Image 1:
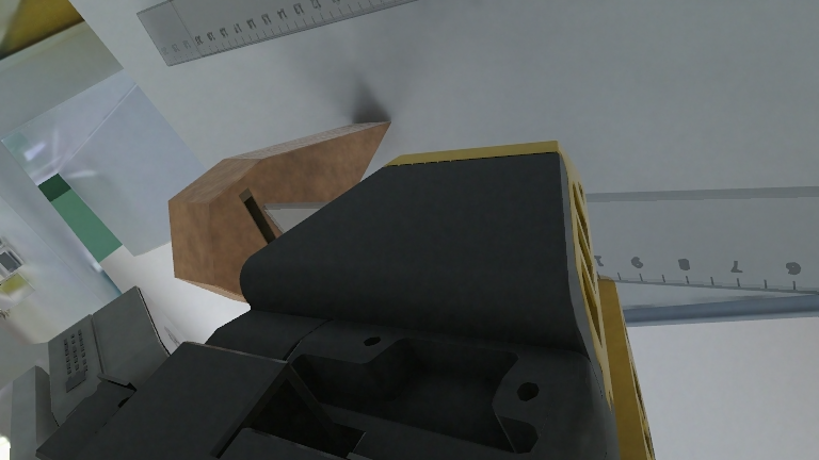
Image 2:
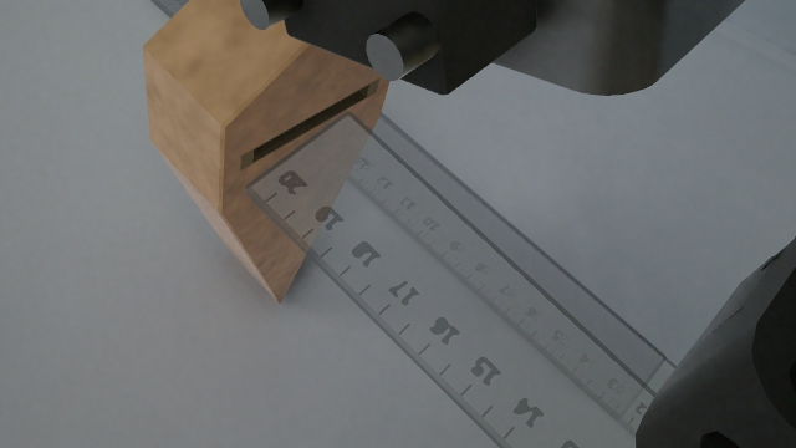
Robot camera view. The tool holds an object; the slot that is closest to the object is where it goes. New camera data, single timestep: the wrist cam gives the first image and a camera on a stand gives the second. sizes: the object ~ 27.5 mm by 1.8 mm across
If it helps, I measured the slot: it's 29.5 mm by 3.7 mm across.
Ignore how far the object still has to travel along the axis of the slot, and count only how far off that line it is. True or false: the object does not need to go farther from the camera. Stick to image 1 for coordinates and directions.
True

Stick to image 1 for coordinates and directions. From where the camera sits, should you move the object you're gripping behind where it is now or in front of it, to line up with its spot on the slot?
In front

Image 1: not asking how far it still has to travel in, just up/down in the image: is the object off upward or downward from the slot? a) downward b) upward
b

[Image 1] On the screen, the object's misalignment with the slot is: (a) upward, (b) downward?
(a) upward

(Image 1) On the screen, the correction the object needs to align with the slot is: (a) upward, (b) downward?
(b) downward

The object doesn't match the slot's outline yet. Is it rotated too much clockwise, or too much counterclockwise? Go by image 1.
It's rotated too much counterclockwise.

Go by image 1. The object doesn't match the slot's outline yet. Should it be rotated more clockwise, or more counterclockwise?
It should be rotated more clockwise.

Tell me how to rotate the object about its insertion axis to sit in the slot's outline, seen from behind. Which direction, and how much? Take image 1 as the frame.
Clockwise, 8 degrees

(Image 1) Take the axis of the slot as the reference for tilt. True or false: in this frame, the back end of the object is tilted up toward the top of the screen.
True

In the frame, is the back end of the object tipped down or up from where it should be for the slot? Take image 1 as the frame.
up

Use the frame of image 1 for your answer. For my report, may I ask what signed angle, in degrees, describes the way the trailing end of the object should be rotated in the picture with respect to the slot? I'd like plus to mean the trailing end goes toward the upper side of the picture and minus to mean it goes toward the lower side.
-4°
